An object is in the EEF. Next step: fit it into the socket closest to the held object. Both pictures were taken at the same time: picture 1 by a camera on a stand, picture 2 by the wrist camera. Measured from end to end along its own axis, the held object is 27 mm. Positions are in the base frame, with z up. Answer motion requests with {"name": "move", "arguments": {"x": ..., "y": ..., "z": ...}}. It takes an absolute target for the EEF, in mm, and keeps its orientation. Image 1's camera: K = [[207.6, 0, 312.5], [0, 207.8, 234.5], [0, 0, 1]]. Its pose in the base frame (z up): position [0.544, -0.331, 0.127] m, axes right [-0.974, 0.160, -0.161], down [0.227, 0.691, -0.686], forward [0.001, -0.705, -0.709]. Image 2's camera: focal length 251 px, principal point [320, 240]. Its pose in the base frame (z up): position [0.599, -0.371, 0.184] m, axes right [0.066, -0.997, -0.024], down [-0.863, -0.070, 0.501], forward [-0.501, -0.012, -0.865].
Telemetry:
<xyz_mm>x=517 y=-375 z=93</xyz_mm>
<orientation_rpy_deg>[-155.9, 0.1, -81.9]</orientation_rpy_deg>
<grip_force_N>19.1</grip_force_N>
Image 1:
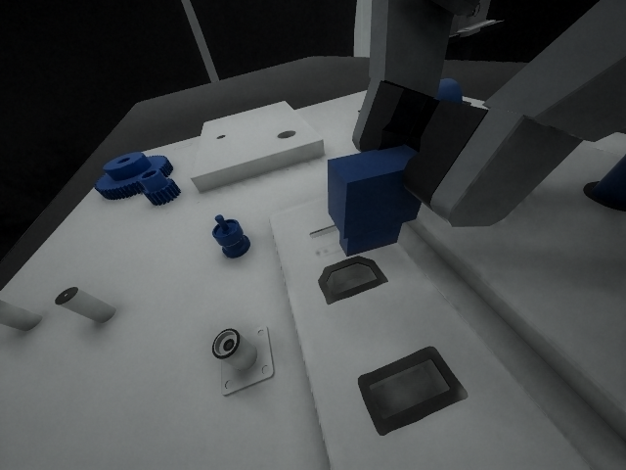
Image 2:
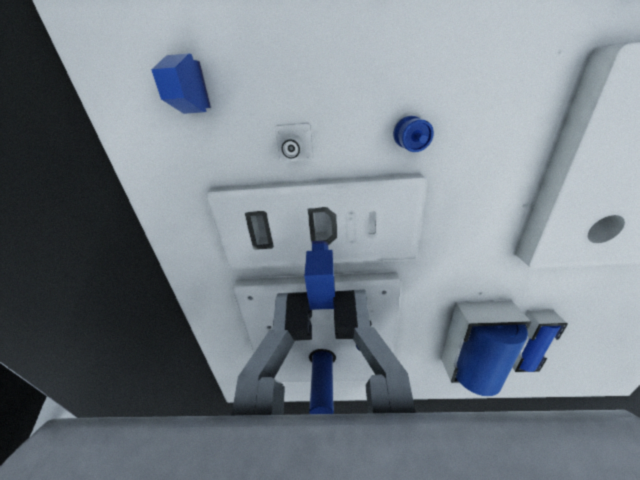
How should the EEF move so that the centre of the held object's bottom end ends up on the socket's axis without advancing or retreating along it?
{"name": "move", "arguments": {"x": 523, "y": -375, "z": 93}}
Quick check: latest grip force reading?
19.1 N
